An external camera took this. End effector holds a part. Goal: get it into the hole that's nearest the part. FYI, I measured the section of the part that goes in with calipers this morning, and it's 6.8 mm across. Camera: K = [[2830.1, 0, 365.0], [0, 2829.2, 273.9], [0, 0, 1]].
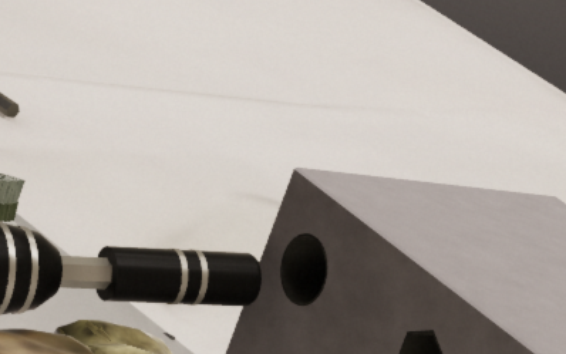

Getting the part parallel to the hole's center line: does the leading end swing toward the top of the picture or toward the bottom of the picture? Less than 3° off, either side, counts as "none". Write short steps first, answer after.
Leading end at [250, 279]
20 mm back along its center line: [102, 273]
If it were straight, that would be at [119, 269]
The difference has a component of 5.2 px toward the bottom of the picture
At about 8.4 px/mm, that's 5.2 / 8.4 = 0.6 mm
Its tail end leans asin(0.6 / 20) = 2° that way, so its leading end points toward the top of the picture
So: none

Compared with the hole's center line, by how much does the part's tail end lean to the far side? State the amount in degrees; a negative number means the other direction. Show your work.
If it were straight, the part would be seen about 51° from end-on
It's seen about 62° from end-on
Its tail end leans 62 - 51 = 11° to the far side, so its leading end points to the near side
So: 11

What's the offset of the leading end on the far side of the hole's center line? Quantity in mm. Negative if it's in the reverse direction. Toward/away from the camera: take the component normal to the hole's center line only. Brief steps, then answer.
Leading end at [250, 279], hole at [303, 269]
Gap along the axis ≈ 7.7 mm
Pushed straight in, it lands at [297, 283]
Its miss has a component of 4.7 px to the far side
Scale that way ≈ 5.18 px/mm
Offset = 4.7 / 5.18 = 0.9 mm
So: 0.9
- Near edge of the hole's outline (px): [325, 271]
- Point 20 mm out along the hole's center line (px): [177, 259]
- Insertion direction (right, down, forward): [0.75, 0.06, 0.66]
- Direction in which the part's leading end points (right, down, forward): [0.86, 0.04, 0.50]
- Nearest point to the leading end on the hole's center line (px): [255, 265]
